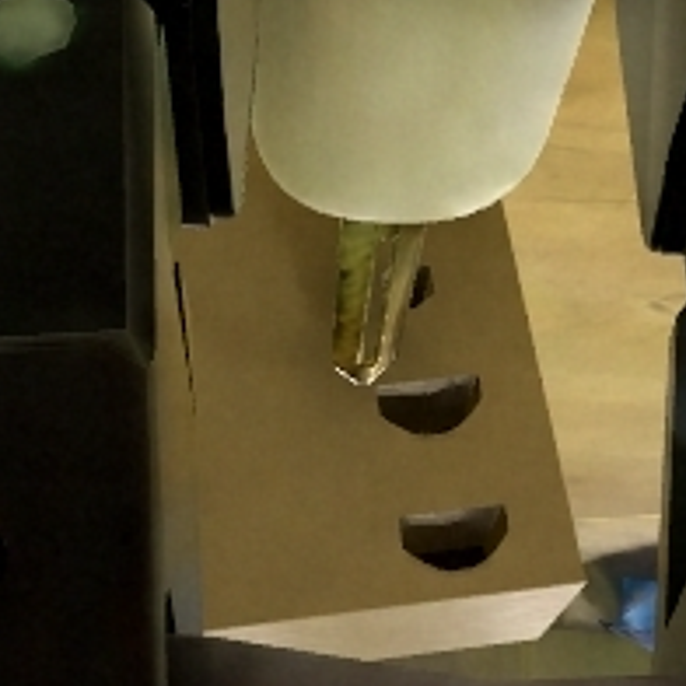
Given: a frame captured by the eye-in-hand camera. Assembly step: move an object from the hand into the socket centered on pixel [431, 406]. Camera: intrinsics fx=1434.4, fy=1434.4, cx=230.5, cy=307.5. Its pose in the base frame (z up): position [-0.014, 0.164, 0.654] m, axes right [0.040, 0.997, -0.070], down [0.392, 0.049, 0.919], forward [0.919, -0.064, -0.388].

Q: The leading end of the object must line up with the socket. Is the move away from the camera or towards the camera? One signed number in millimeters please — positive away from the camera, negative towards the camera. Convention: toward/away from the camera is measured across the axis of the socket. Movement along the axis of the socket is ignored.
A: -1

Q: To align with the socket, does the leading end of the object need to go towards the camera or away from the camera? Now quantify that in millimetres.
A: Towards, 1 mm

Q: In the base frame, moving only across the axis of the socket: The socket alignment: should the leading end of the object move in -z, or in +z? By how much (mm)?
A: +z, 3 mm

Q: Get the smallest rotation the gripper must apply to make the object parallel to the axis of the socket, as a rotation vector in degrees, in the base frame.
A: [0, 0, 0]

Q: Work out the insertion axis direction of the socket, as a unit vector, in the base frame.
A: [1.00, 0.00, 0.00]

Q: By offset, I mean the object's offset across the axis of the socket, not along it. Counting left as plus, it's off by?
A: 10 mm
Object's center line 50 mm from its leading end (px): [383, 233]
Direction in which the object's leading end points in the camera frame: [0.04, 0.39, 0.92]
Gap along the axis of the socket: 1 mm
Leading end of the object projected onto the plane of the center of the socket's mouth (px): [364, 385]
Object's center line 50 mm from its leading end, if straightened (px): [384, 233]
